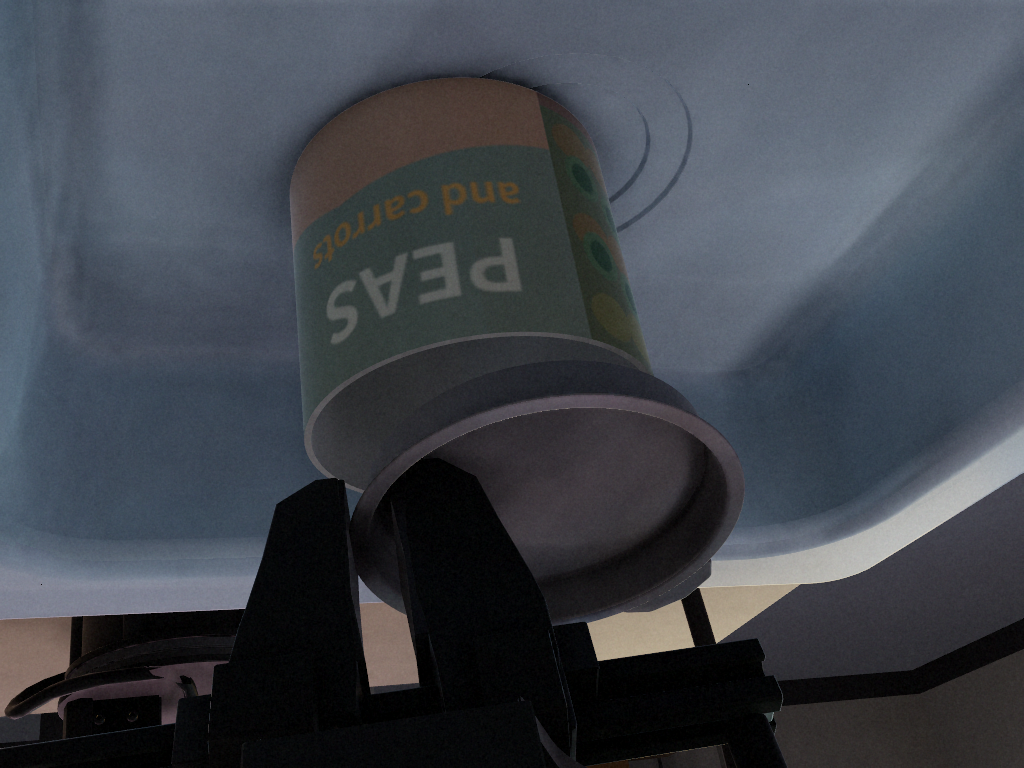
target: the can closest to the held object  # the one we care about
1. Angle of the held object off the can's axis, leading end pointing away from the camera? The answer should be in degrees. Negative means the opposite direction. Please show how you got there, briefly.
If it were straight, the held object would be seen about 66° from end-on
It's seen about 53° from end-on
Its back end leans 66 - 53 = 13° towards the camera, so its leading end points away from the camera
Answer: 13
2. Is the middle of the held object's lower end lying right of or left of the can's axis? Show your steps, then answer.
Leading end at [539, 481], can at [483, 429]
Gap along the axis ≈ 11.6 mm
Pushed straight in, it lands at [528, 422]
Its miss has a component of 46.1 px right
Scale that way ≈ 5.6 px/mm
Offset = 46.1 / 5.6 = 8.2 mm
Answer: right
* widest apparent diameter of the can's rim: 343 px
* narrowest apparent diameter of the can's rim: 156 px
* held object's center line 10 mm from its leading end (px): [549, 528]
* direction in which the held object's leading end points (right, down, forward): [-0.15, -0.72, 0.67]
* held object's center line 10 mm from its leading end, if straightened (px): [549, 534]
